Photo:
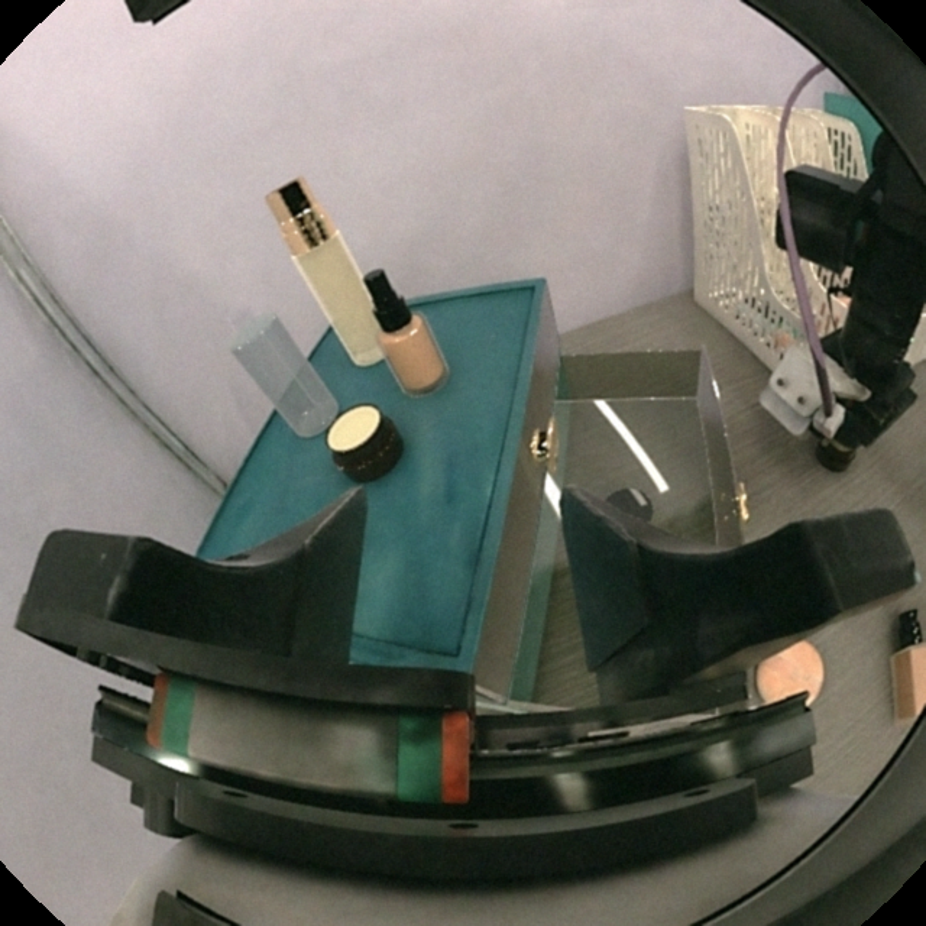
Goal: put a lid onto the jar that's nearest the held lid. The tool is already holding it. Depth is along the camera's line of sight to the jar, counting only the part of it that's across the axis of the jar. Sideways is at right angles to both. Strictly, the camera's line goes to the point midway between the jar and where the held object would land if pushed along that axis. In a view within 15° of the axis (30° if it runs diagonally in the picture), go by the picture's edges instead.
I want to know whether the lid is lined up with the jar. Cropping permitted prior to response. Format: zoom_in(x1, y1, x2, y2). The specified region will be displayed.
zoom_in(776, 320, 926, 470)
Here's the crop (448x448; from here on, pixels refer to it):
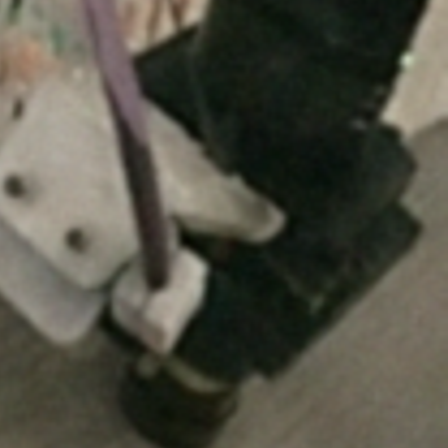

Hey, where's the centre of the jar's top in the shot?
(197, 348)

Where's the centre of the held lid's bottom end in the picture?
(208, 332)

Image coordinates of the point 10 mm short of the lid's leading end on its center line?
(219, 310)

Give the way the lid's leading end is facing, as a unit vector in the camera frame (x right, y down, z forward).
[0.23, 0.63, 0.74]

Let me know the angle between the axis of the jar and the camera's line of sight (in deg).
48.3

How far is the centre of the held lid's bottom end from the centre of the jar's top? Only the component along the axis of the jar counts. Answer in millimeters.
5 mm

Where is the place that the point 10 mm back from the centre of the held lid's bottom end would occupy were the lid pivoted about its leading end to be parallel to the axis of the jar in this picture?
(217, 311)

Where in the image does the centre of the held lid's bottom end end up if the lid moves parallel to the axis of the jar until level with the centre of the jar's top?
(202, 342)

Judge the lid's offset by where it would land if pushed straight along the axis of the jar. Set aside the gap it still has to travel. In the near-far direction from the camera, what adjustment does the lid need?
Move it nearer the camera.

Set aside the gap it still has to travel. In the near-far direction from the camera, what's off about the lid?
It's too far from the camera.
